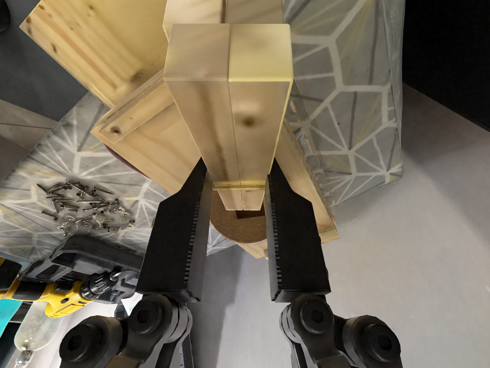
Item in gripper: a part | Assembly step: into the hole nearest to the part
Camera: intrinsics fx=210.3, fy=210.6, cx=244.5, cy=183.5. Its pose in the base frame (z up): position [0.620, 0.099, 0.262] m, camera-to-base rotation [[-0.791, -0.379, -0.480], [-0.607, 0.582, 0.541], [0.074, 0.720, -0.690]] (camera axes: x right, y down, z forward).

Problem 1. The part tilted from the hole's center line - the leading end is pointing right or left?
Left
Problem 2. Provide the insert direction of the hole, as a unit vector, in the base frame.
[-0.63, 0.64, -0.43]
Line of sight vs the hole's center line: 14°
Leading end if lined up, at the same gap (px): (245, 194)
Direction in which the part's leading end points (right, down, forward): [0.01, 0.32, 0.95]
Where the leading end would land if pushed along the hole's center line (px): (243, 197)
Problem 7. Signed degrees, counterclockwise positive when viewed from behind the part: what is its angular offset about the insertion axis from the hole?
-7
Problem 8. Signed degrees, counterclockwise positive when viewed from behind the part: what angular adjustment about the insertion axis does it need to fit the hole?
+7
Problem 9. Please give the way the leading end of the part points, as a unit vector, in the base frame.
[-0.58, 0.69, -0.43]
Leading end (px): (241, 192)
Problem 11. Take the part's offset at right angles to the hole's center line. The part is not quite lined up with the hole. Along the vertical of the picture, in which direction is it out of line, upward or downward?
Upward
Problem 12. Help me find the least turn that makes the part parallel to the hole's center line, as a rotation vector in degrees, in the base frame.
[-1, 1, 3]
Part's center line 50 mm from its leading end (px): (238, 162)
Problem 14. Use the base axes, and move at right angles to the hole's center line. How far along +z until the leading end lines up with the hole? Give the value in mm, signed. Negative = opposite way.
1.8
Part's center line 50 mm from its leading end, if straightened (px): (232, 164)
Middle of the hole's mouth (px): (246, 199)
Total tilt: 4°
